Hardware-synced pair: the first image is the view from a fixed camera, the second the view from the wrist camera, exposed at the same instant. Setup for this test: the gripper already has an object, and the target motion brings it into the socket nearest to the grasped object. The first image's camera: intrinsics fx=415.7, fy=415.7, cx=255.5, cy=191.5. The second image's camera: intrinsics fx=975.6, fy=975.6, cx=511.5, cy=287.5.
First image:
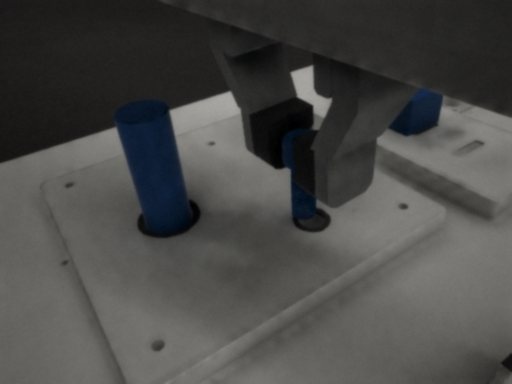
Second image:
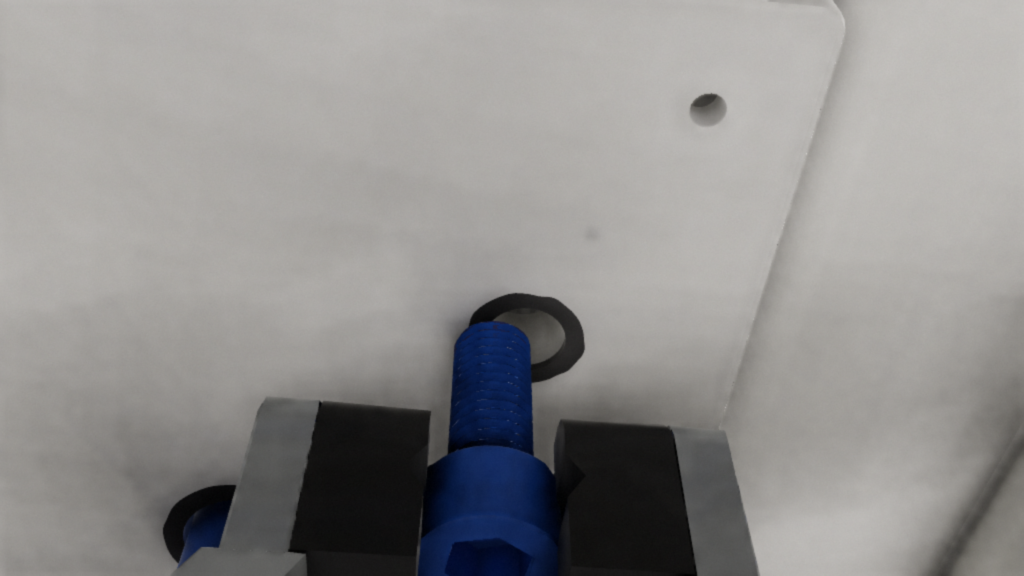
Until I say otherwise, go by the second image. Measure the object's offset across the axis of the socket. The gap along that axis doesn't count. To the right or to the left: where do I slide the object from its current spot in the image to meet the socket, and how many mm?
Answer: To the right, 3.5 mm
